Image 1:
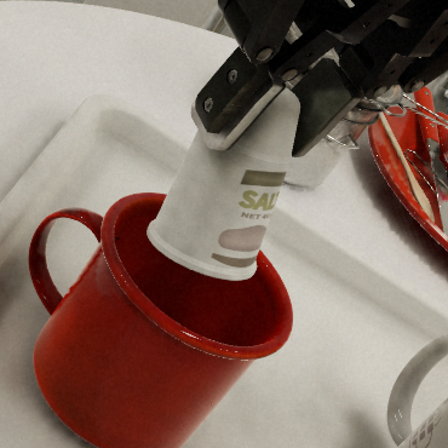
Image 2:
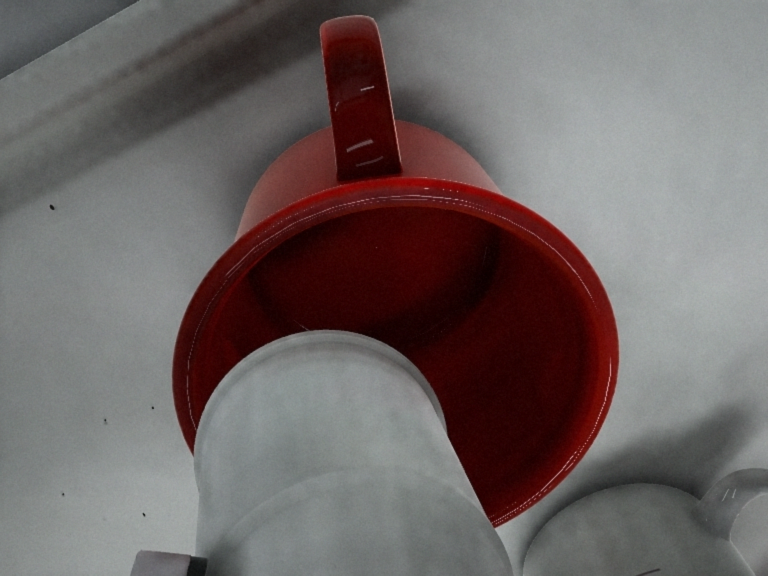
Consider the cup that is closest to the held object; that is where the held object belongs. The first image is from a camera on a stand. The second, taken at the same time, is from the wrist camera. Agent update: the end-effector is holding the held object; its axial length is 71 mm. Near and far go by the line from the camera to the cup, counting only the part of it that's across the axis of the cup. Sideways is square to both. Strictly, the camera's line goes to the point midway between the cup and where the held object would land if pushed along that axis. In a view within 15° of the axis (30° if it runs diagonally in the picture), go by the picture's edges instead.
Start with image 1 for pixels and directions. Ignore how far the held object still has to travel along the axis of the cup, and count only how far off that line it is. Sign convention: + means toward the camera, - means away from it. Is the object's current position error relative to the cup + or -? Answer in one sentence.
The error is +.

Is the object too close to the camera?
Yes.

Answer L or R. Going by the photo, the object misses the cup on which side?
L

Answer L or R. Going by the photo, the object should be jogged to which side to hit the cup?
R

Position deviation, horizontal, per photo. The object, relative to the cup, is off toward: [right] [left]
Left

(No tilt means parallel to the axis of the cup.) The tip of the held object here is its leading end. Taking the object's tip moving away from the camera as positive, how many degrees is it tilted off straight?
-10°

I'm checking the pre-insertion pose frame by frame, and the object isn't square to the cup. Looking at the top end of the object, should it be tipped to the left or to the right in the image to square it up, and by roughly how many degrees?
To the right, about 13°

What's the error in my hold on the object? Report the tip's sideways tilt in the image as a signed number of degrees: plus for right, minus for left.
13°

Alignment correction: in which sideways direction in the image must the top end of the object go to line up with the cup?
Right
